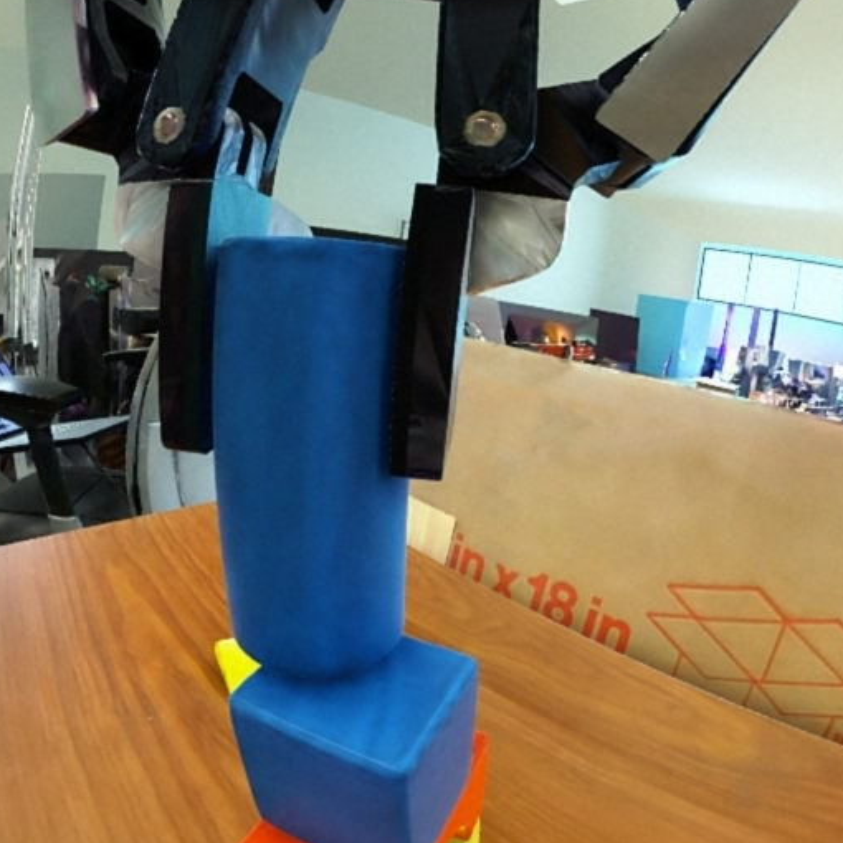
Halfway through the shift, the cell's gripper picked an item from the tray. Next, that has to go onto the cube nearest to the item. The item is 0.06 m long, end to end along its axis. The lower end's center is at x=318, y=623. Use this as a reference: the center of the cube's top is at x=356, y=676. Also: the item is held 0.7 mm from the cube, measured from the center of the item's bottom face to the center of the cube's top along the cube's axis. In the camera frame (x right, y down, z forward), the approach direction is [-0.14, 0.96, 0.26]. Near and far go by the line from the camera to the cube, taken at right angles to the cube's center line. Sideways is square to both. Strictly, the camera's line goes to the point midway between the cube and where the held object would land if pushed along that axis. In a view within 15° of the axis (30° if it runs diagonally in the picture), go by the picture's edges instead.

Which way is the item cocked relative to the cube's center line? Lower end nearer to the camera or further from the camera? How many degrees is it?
Further, 1 degree
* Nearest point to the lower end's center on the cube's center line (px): x=356, y=673
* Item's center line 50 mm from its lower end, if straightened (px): x=318, y=316
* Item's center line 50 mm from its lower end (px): x=317, y=316

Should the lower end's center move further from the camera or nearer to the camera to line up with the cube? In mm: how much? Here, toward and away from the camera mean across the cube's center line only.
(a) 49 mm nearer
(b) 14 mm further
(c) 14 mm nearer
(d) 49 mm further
c
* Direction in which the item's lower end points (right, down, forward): [-0.14, 0.95, 0.28]
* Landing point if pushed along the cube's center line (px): x=318, y=626
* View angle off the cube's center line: 51 degrees
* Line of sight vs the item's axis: 55 degrees
